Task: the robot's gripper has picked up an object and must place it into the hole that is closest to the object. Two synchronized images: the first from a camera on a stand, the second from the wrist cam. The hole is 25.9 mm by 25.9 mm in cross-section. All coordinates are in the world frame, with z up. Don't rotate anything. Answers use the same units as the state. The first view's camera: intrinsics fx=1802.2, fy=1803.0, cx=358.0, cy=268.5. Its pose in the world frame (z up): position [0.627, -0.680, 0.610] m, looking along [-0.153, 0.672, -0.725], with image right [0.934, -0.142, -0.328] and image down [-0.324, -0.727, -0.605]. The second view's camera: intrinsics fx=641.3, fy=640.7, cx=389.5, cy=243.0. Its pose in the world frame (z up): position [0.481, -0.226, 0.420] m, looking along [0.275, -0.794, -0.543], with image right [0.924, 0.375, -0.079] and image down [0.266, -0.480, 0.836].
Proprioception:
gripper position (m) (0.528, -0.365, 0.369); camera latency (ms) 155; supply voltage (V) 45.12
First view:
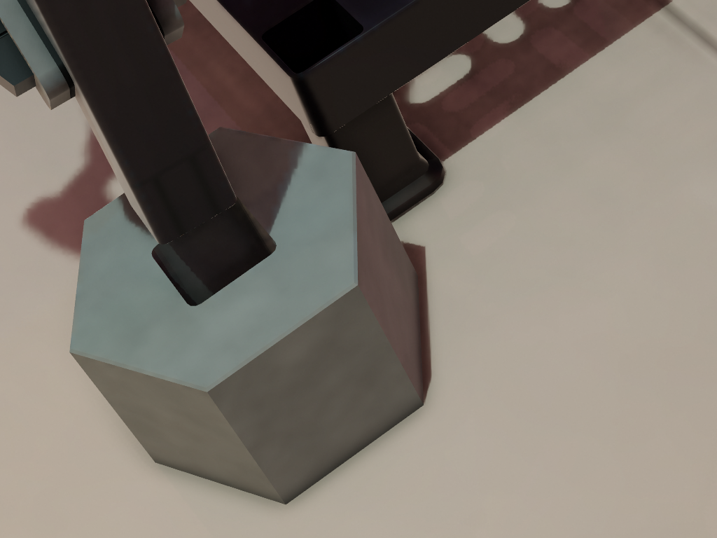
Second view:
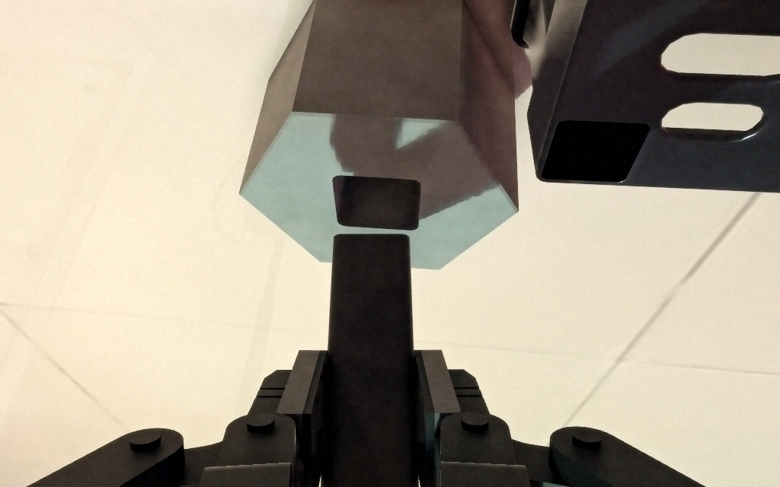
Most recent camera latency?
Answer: 155 ms

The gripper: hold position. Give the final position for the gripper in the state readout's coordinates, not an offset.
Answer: (0.528, -0.365, 0.369)

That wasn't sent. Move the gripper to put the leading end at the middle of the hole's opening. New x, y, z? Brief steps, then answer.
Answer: Now at (0.528, -0.365, 0.369)
Move by (0.000, 0.000, -0.018)
x: 0.528 + 0.000 = 0.528
y: -0.365 + 0.000 = -0.365
z: 0.369 - 0.018 = 0.351
Final answer: (0.528, -0.365, 0.351)
